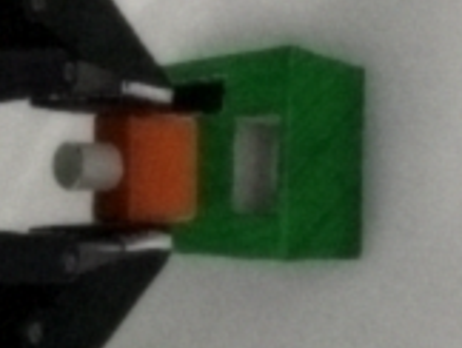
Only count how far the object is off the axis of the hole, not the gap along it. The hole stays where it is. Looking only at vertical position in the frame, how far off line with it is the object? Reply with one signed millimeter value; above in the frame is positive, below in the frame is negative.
-3.0 mm

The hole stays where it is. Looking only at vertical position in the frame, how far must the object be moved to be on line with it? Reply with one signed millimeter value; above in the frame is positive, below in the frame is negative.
+3.0 mm

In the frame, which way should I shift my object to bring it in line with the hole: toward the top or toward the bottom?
top

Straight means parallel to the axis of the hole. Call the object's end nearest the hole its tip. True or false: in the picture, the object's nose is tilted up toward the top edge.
True

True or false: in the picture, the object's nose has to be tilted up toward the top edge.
False

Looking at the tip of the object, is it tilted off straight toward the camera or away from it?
Away
